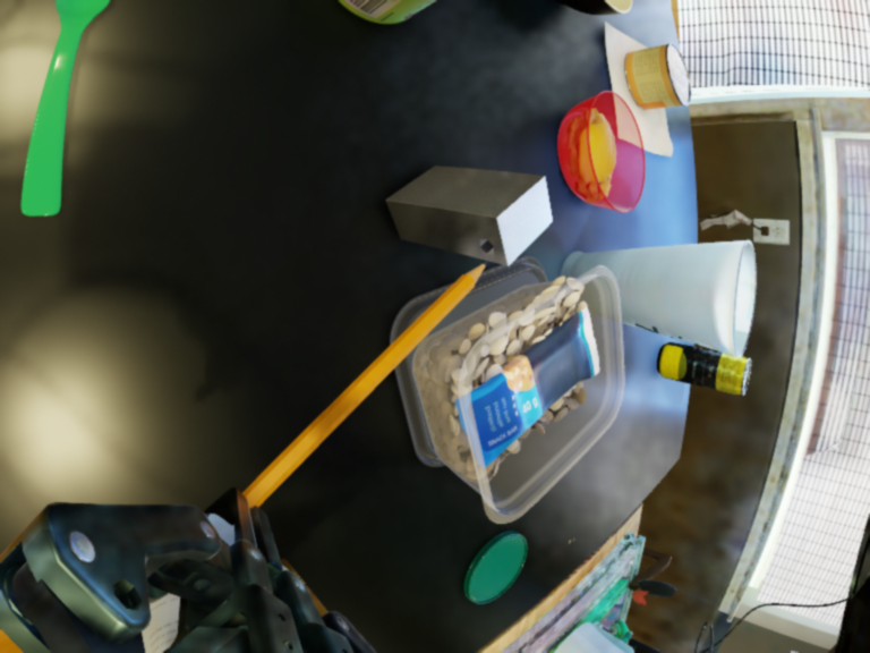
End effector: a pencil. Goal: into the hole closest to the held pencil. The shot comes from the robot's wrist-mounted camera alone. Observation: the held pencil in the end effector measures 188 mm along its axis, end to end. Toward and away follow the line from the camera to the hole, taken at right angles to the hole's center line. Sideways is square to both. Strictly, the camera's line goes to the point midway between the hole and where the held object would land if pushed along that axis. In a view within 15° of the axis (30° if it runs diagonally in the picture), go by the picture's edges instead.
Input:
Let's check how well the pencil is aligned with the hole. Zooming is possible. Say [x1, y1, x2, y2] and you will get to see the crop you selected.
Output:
[440, 190, 560, 310]
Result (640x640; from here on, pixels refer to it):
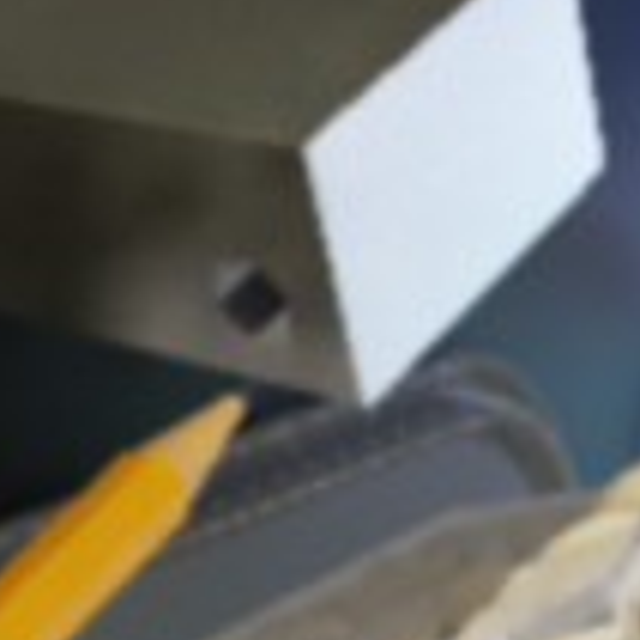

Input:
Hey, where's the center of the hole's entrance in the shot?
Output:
(252, 301)

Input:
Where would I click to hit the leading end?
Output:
(253, 385)

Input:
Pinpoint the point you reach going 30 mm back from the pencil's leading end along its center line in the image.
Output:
(62, 578)

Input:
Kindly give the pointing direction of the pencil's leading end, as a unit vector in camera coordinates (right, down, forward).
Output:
[0.62, -0.63, 0.47]

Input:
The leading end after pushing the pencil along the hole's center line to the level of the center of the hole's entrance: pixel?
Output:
(335, 307)

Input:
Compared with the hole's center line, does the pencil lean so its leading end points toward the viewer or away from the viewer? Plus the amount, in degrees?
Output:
Away, 3.2°

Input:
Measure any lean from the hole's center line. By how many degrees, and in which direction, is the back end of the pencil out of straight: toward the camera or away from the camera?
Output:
3.2°, toward the camera

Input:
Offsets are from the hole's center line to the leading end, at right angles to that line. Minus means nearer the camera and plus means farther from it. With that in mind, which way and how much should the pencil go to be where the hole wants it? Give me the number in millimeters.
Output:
+9.1 mm

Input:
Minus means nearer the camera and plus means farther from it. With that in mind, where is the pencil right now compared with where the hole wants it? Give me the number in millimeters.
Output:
-9.1 mm
